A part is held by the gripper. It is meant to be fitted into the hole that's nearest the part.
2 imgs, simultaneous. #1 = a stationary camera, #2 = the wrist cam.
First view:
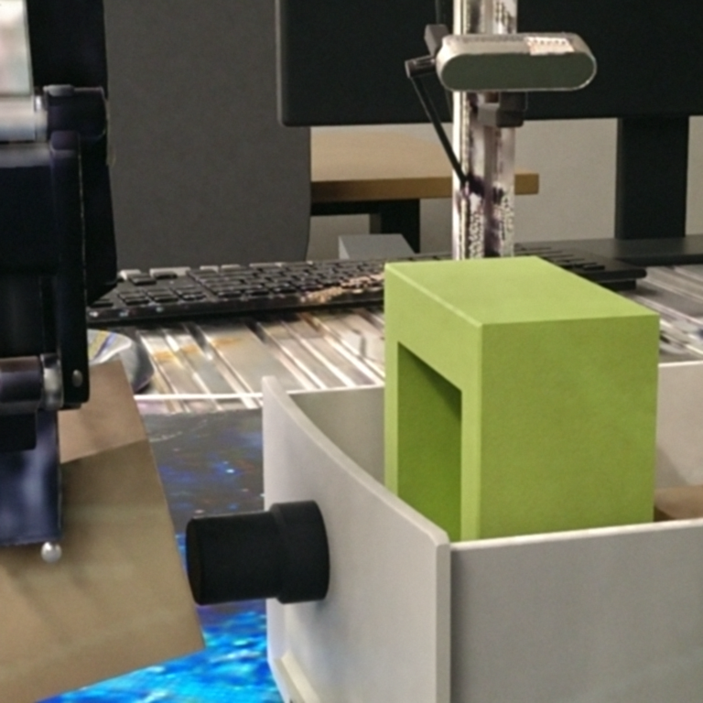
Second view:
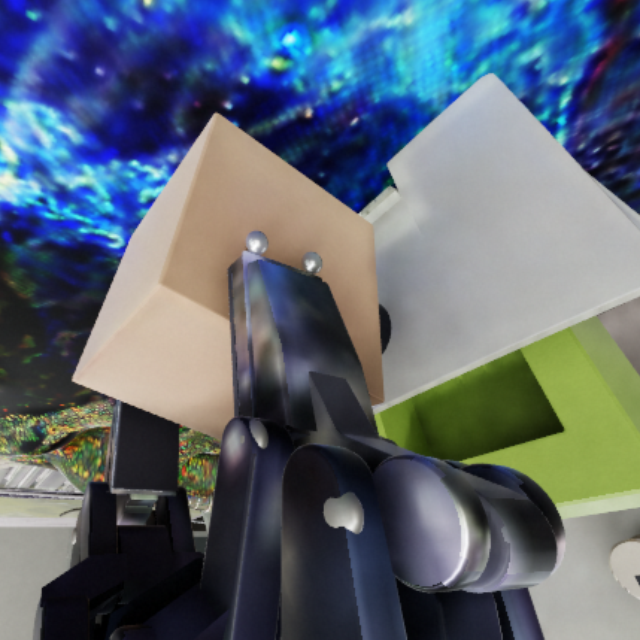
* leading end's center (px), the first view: [162, 498]
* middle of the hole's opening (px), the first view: [427, 476]
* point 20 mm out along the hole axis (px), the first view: [354, 482]
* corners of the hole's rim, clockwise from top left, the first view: [397, 340], [462, 390], [460, 627], [397, 549]
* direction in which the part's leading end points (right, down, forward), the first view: [0.95, -0.27, 0.15]
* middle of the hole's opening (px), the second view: [438, 378]
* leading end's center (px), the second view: [304, 341]
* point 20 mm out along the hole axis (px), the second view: [406, 369]
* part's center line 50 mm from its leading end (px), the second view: [168, 267]
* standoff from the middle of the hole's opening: 71.1 mm
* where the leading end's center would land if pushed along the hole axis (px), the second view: [437, 378]
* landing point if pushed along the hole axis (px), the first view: [427, 477]
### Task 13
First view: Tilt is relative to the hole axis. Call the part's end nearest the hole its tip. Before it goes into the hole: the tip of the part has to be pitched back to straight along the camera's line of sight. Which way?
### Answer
Away from the lens
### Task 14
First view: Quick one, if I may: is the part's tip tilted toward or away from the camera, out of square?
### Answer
Toward
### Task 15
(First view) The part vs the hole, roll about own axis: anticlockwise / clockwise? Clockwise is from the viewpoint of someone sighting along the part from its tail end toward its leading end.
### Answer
clockwise
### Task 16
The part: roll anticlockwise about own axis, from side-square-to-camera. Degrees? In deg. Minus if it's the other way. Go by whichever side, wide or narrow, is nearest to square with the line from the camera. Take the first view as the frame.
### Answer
-25
